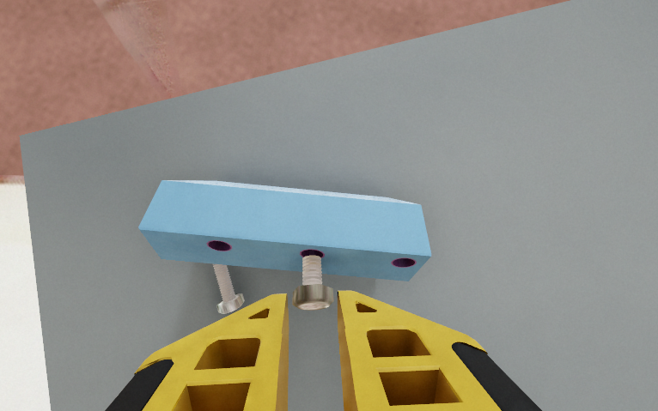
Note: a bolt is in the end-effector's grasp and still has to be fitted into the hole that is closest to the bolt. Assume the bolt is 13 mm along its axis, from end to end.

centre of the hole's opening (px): (312, 254)
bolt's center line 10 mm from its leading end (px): (312, 294)
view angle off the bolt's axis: 69°
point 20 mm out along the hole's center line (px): (307, 330)
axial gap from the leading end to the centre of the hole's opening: 0.4 mm
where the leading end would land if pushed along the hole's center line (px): (311, 257)
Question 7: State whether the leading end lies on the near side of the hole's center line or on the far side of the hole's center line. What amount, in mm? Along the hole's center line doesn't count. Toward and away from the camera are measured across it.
far side, 2.5 mm
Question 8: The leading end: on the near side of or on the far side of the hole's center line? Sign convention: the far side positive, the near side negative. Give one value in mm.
2.5
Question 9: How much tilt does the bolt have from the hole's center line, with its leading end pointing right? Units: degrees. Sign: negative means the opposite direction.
-5
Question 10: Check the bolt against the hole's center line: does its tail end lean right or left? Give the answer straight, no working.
right
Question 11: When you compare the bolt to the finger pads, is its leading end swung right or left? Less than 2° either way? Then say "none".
none
